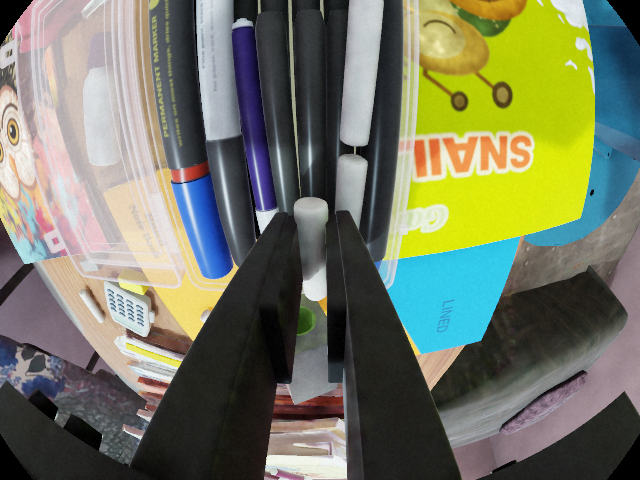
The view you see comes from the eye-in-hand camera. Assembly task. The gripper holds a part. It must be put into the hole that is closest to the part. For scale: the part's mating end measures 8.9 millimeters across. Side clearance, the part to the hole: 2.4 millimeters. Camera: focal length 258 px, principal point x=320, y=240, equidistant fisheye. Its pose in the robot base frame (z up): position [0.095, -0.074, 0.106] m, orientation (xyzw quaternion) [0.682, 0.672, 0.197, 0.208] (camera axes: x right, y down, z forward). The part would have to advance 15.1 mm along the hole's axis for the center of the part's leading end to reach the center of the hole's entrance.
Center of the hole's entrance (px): x=296, y=320
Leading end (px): x=316, y=292
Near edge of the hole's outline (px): x=297, y=334
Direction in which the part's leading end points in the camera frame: [0.03, 0.78, 0.63]
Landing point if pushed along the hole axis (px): x=317, y=319
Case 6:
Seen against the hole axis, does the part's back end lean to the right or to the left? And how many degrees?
Left, 1 deg
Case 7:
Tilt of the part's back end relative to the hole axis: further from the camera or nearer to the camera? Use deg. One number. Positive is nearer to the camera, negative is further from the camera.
5
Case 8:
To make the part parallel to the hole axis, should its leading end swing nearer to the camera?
Yes
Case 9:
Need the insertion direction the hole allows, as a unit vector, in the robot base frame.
[1.00, 0.00, 0.00]
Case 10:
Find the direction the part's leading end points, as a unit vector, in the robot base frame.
[1.00, 0.01, -0.10]
